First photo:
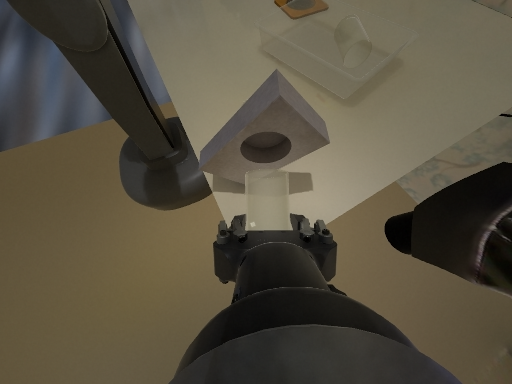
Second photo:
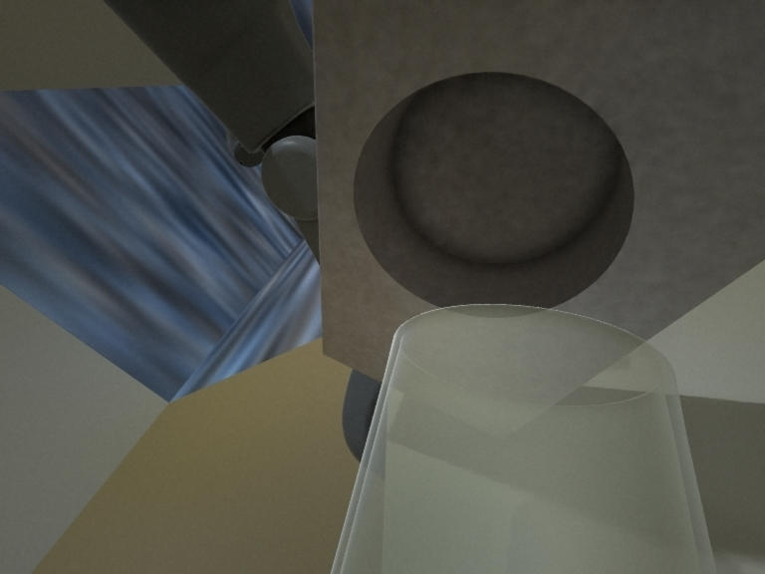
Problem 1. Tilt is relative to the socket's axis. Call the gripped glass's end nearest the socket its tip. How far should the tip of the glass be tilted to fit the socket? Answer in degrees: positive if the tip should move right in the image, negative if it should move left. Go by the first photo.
-2.1°
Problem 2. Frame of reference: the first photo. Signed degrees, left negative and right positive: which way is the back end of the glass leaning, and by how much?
-2.1°
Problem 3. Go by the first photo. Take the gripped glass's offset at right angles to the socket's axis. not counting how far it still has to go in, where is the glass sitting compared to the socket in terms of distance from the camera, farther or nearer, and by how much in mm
farther, 33.2 mm
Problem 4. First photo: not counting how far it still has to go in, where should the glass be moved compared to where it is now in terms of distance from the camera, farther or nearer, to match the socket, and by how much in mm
nearer, 33.2 mm
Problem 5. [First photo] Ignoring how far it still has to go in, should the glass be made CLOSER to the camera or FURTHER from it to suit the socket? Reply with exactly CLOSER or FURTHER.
CLOSER
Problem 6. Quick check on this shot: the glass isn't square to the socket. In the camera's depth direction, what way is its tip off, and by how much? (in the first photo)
Toward the camera, 14.6°
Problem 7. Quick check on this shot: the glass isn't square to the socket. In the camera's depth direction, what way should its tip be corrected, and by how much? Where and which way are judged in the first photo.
Away from the camera, 14.6°
